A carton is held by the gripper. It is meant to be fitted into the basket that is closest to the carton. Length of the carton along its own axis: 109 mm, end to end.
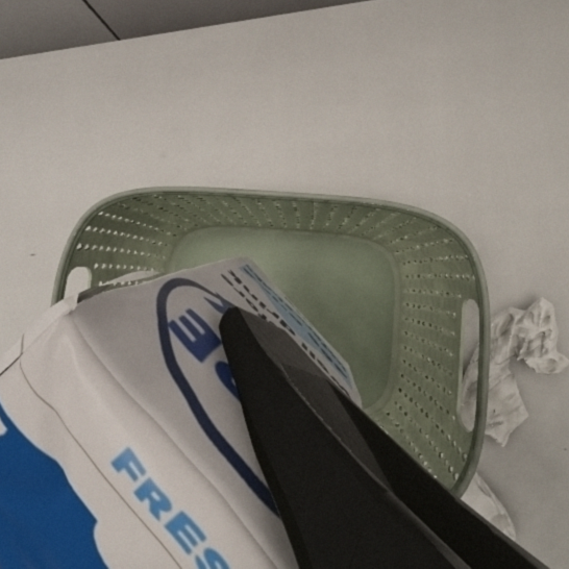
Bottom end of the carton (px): (268, 338)
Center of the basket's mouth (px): (259, 349)
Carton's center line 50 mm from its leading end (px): (239, 388)
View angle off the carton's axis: 18 degrees
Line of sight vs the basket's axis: 16 degrees
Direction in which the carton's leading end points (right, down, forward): [0.10, -0.01, 0.99]
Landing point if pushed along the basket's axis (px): (274, 327)
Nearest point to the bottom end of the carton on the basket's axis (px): (250, 363)
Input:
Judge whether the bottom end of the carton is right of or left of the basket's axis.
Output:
Right
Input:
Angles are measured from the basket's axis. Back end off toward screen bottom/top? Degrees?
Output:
Toward screen bottom, 4°
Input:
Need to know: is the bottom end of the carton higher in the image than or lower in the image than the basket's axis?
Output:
Higher
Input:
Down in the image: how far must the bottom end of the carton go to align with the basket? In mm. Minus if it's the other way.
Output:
+10.6
